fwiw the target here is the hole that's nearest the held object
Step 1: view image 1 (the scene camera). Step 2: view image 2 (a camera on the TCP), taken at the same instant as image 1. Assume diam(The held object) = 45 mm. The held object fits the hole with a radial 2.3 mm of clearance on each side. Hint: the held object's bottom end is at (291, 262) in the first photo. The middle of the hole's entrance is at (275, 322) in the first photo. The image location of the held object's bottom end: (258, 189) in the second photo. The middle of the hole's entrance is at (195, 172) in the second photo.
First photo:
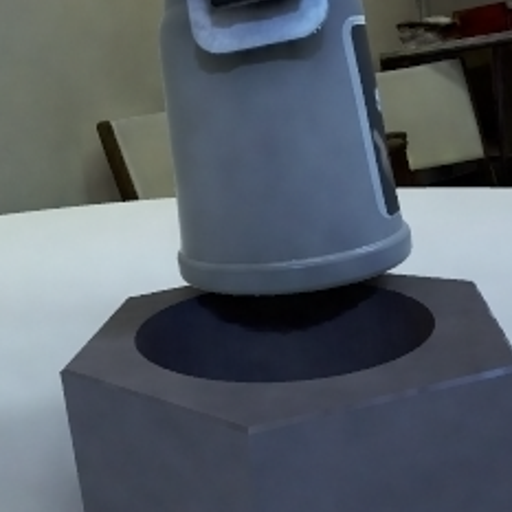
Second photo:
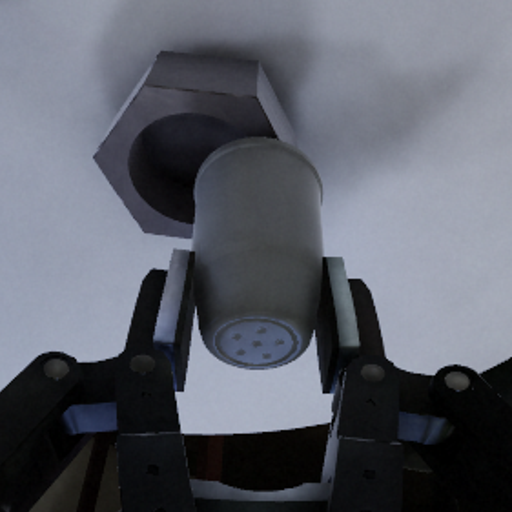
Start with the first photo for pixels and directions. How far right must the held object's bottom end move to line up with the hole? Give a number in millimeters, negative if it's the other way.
-4
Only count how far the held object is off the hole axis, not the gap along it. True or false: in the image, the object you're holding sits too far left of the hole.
False
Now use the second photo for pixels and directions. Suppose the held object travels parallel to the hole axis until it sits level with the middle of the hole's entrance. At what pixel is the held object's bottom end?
(258, 182)
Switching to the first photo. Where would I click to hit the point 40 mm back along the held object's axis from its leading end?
(261, 65)
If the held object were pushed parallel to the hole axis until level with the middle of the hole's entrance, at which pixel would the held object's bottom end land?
(293, 283)
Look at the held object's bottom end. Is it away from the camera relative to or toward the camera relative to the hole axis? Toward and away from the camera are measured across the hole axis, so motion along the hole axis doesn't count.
Away
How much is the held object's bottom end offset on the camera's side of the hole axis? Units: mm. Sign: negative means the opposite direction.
-23
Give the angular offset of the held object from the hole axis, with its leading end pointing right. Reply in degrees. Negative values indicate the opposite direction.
2
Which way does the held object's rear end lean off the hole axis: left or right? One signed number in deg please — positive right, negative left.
-2
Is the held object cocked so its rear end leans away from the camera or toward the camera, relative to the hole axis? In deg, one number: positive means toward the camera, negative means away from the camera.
0
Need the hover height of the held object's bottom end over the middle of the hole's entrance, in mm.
4 mm
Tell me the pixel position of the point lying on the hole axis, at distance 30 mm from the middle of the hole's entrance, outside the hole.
(254, 152)
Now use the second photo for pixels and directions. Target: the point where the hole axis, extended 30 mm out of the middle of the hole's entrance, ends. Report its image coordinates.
(183, 224)
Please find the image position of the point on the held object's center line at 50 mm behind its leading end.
(257, 286)
